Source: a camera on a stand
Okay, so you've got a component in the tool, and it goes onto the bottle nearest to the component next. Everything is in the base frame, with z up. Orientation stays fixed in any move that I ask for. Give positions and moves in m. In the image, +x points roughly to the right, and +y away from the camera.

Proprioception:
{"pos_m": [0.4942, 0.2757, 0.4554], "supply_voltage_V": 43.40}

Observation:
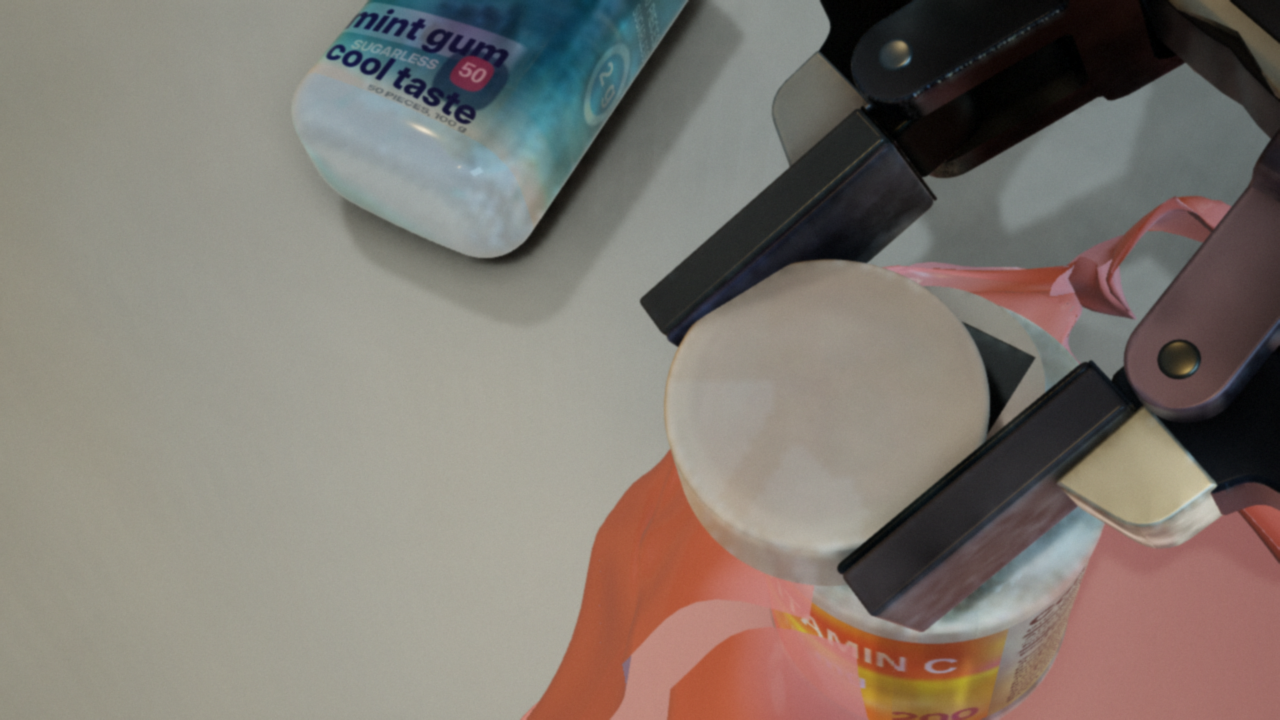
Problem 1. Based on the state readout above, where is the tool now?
[0.4942, 0.2757, 0.4554]
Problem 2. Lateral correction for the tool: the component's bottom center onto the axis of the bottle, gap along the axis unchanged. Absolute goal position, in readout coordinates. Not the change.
[0.5080, 0.2904, 0.4554]
